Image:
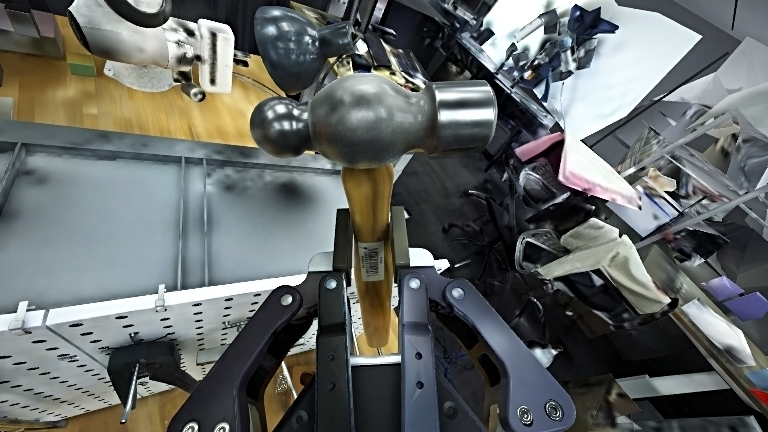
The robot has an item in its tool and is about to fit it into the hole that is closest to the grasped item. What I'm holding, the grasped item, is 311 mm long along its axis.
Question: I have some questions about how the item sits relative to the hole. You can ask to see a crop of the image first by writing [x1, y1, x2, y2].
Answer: [270, 212, 490, 432]
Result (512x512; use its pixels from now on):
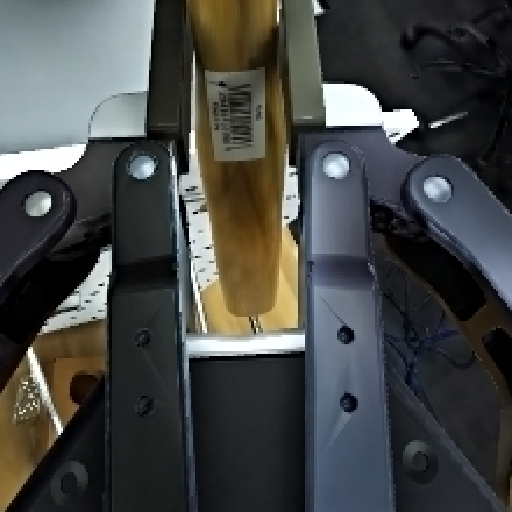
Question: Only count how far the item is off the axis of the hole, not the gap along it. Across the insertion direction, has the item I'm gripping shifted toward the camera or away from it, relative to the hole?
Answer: It has shifted away from the camera.
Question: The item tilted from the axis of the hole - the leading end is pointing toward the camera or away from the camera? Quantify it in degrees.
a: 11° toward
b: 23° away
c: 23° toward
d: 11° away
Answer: b
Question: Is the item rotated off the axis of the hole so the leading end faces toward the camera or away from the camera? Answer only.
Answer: away
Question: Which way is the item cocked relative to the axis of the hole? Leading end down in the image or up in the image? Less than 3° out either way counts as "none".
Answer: down
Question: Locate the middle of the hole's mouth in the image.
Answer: [90, 386]
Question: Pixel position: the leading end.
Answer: [250, 295]
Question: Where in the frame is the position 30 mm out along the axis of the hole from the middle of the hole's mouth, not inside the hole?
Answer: [99, 381]
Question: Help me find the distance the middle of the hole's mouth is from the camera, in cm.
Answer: 65.8 cm
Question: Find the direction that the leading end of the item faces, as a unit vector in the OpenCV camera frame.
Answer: [0.00, 0.63, 0.78]
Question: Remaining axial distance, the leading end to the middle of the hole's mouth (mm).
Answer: Hard to tell from this far: roughly 282 to 349 mm. A closer look would help.
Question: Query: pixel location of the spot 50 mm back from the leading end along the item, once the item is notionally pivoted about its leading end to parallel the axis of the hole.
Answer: [295, 267]
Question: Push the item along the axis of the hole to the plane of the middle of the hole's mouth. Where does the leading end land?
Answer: [96, 387]
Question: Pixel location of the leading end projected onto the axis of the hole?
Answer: [241, 293]
